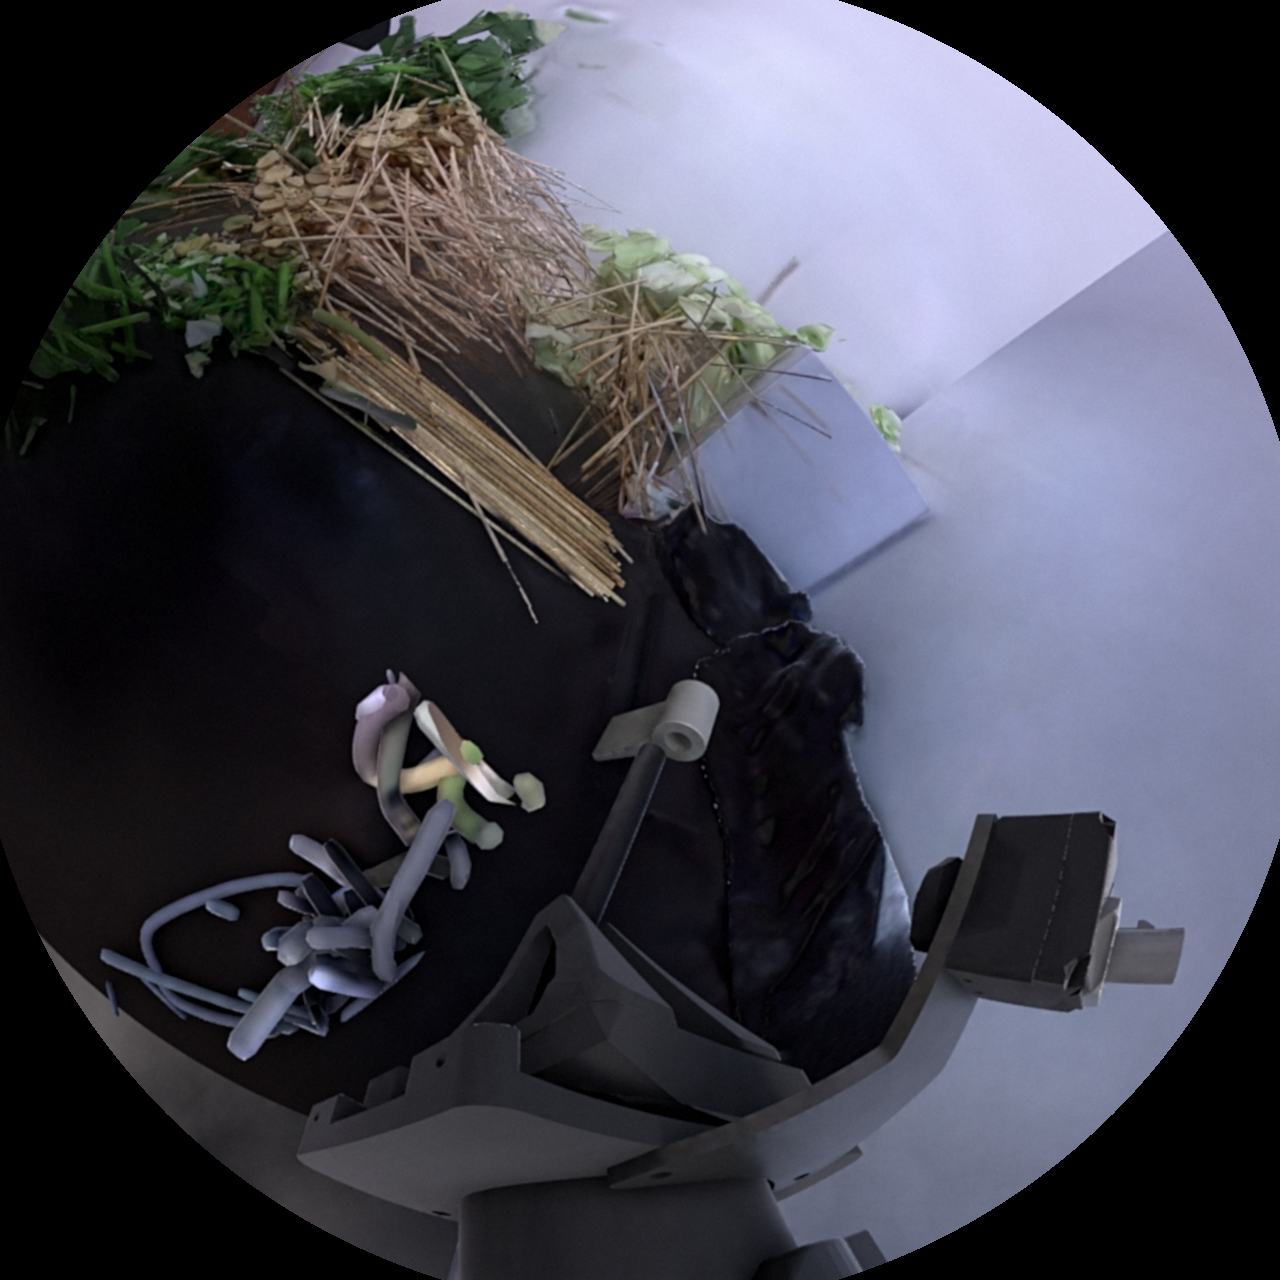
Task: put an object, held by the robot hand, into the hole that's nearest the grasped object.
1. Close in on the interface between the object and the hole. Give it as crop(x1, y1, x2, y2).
crop(570, 710, 740, 880)
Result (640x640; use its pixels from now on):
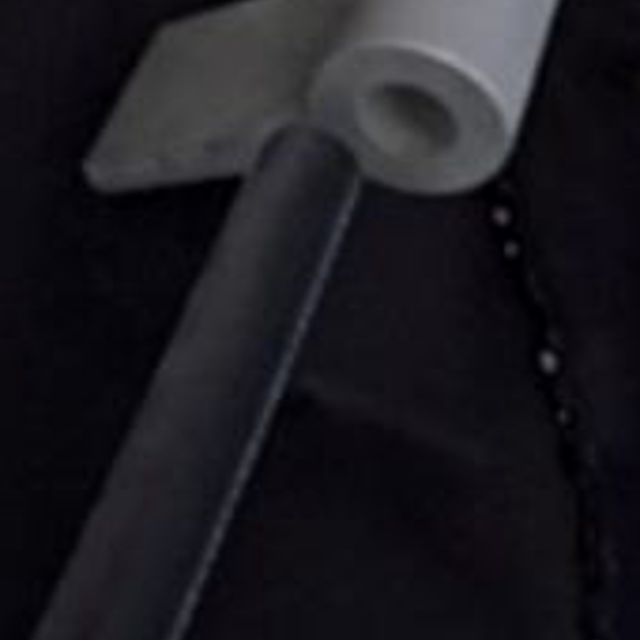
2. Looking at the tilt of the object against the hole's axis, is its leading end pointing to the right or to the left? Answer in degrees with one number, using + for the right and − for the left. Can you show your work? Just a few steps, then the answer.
Leading end at [311, 161]
50 mm back along its center line: [162, 507]
If it were straight, that would be at [159, 506]
The difference has a component of 3.7 px to the right
At about 10.01 px/mm, that's 3.7 / 10.01 = 0.4 mm
Its back end leans asin(0.4 / 50) = 0° that way
Answer: 0
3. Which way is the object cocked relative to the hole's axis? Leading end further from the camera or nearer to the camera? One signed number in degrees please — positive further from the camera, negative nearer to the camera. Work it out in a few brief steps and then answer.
Leading end at [311, 161]
50 mm back along its center line: [162, 507]
If it were straight, that would be at [159, 506]
The difference has a component of 0.5 px nearer to the camera
At about 4.44 px/mm, that's 0.5 / 4.44 = 0.1 mm
Its back end leans asin(0.1 / 50) = 0° that way
Answer: 0
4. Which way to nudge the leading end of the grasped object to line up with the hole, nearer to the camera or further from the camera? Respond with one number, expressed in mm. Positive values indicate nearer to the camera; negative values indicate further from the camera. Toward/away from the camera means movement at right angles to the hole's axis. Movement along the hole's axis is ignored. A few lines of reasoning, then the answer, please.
Leading end at [311, 161], hole at [407, 121]
Gap along the axis ≈ 11.5 mm
Pushed straight in, it lands at [340, 95]
Its miss has a component of 0.1 px nearer to the camera
Scale that way ≈ 5.44 px/mm
Offset = 0.1 / 5.44 = 0.0 mm
Answer: 0.0
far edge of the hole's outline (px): [393, 153]
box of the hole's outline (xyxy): [356, 82, 459, 159]
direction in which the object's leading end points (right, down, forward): [0.31, -0.54, 0.78]
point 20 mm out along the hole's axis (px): [361, 242]
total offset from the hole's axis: 8.9 mm
